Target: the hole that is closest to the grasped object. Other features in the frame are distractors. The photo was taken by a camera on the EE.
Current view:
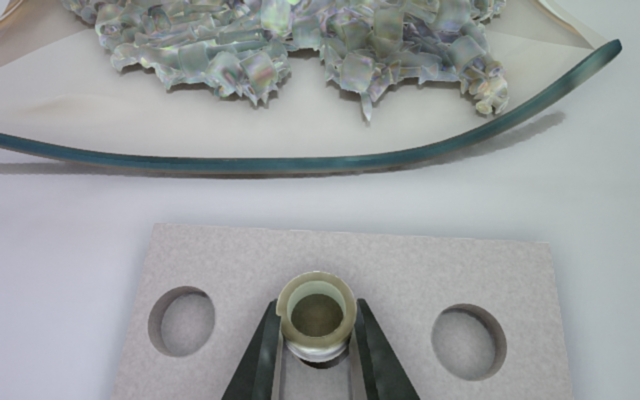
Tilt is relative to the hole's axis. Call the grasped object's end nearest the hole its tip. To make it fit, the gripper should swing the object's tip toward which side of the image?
Right

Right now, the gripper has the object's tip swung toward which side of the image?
Left

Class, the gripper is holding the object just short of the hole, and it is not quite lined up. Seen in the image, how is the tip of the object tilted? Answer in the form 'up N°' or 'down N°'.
down 12°

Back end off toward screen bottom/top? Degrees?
Toward screen top, 12°
